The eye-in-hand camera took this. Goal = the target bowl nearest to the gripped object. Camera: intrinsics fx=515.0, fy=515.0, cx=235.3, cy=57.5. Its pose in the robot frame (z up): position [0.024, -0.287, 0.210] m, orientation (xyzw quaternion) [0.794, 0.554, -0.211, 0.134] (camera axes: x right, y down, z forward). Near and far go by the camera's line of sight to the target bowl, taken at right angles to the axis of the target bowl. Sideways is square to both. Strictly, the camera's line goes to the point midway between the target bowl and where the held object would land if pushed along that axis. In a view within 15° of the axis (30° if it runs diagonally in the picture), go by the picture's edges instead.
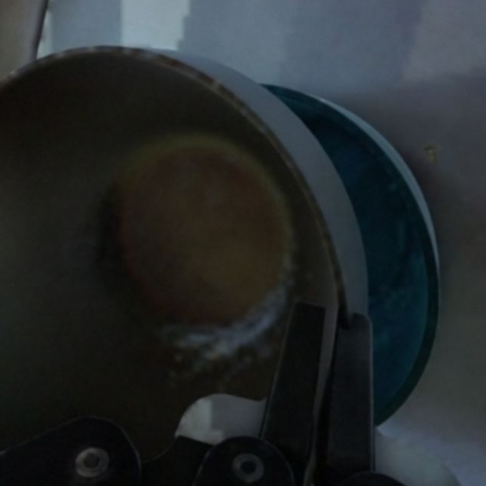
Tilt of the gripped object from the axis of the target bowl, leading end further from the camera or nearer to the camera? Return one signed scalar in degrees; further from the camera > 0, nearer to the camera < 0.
8

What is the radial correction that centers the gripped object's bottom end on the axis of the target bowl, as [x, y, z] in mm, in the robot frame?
[13.9, 11.5, 0.0]

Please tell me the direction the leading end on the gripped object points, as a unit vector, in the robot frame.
[-0.02, -0.15, -0.99]

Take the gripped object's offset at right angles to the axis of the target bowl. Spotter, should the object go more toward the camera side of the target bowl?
Yes

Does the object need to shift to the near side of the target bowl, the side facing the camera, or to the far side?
near

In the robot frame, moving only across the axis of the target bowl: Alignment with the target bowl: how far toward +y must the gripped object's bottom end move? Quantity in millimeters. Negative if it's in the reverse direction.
11.5
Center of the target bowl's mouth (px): (251, 259)
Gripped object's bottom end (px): (201, 230)
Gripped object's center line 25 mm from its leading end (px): (166, 251)
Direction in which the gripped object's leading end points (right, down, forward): [0.35, 0.06, 0.93]
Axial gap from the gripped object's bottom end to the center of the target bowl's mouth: 6.4 mm
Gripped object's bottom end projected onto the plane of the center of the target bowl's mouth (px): (211, 225)
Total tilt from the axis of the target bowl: 9 degrees
